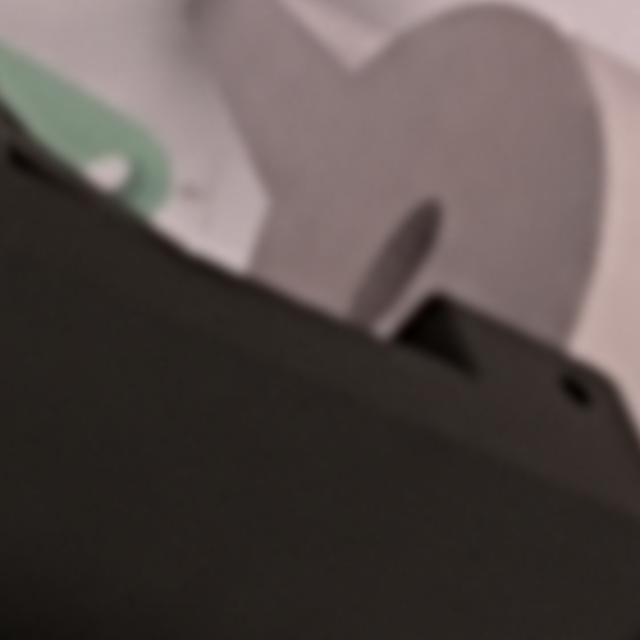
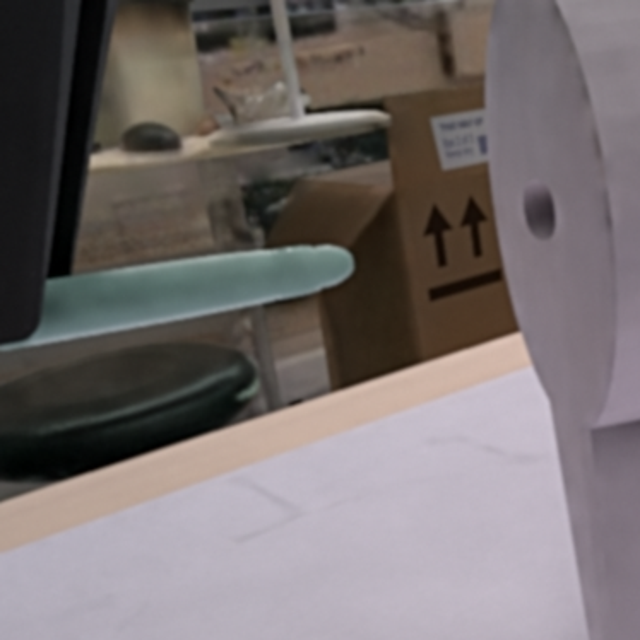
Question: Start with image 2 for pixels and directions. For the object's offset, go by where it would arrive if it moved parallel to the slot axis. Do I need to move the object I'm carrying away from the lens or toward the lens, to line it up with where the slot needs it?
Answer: I need to move it away from the lens.

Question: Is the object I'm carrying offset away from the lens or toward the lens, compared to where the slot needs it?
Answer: It's offset toward the lens.

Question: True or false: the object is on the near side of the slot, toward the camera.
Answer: True

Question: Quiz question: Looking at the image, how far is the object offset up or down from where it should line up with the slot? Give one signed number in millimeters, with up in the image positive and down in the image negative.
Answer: -3.4 mm

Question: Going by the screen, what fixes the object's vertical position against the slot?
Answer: Bring it higher

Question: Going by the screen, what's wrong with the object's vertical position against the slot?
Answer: It's low
